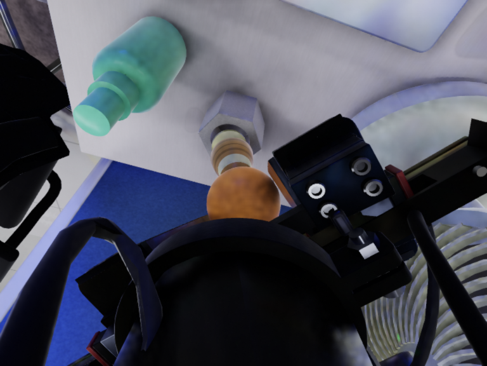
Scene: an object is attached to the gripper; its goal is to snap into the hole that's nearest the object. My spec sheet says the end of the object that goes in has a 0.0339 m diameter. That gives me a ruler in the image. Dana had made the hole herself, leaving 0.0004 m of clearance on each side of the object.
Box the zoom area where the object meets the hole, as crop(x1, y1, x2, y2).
crop(90, 60, 320, 290)
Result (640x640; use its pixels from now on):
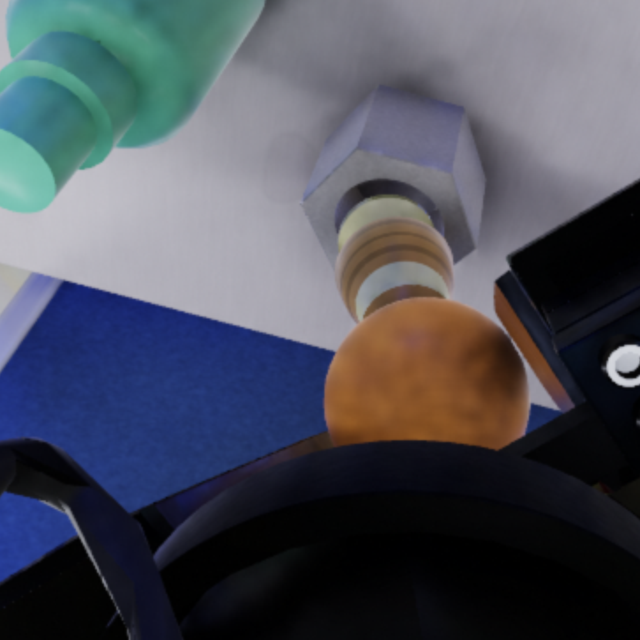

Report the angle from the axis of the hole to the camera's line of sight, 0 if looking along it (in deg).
38°

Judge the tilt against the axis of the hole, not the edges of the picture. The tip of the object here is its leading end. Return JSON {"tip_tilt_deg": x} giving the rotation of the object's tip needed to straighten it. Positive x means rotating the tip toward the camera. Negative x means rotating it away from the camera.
{"tip_tilt_deg": 16}

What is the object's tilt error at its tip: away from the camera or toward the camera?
The tip is off by 16° away from the camera.

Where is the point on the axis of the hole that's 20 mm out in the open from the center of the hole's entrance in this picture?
[378, 267]

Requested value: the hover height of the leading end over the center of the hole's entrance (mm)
7.1 mm

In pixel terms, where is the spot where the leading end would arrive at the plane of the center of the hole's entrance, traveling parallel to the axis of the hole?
[390, 226]

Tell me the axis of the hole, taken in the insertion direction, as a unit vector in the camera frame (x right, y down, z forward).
[0.13, -0.70, 0.70]

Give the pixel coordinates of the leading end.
[386, 240]

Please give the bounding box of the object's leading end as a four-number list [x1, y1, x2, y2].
[337, 194, 434, 283]

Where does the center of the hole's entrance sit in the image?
[389, 226]

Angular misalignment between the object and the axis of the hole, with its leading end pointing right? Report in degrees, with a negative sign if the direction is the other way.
-12

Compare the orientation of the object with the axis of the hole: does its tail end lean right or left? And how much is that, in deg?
right, 12°
